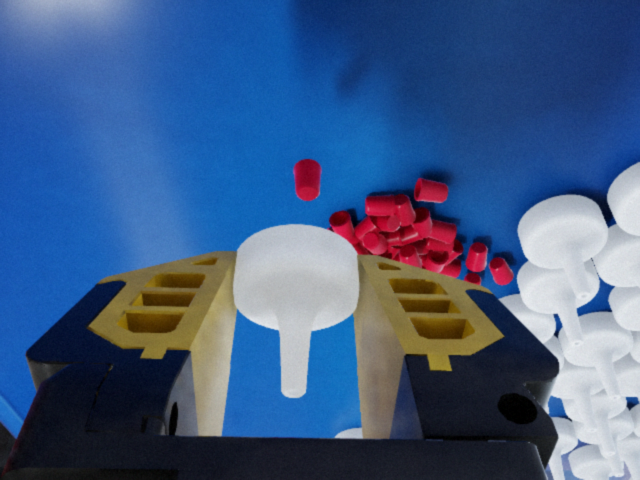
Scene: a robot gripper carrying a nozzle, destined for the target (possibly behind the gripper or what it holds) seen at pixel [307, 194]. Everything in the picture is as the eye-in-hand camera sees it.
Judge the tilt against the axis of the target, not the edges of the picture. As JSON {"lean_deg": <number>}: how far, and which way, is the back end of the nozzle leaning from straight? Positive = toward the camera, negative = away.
{"lean_deg": -3}
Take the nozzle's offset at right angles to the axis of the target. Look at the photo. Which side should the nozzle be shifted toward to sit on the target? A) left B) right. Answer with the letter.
B
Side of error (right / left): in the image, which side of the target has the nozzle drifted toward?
Left
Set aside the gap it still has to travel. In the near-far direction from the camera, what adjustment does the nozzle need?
Move it farther from the camera.
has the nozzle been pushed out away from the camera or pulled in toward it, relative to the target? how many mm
pulled in toward the camera, 3.4 mm
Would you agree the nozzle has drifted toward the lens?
Yes
